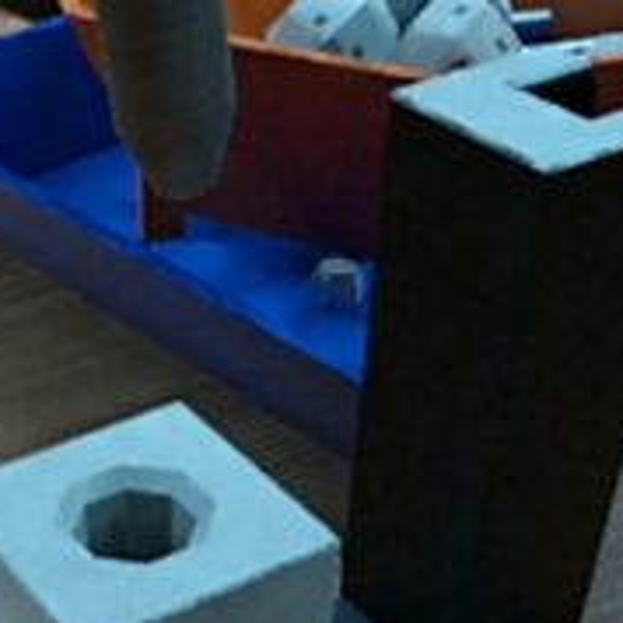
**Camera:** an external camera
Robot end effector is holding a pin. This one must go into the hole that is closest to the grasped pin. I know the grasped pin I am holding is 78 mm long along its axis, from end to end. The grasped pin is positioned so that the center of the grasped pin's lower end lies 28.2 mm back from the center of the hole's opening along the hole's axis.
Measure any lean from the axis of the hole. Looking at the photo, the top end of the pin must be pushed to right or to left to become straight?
right

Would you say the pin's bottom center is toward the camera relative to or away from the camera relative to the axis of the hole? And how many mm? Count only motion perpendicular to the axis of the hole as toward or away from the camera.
Toward, 0.7 mm

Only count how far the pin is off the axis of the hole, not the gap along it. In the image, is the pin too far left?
No

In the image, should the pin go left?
Yes

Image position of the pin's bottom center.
[185, 187]

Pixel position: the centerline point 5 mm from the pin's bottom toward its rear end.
[174, 115]

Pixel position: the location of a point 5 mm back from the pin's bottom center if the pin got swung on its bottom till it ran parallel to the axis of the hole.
[185, 114]

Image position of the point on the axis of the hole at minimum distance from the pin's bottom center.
[125, 185]

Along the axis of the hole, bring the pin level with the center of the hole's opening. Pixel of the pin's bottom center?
[183, 516]
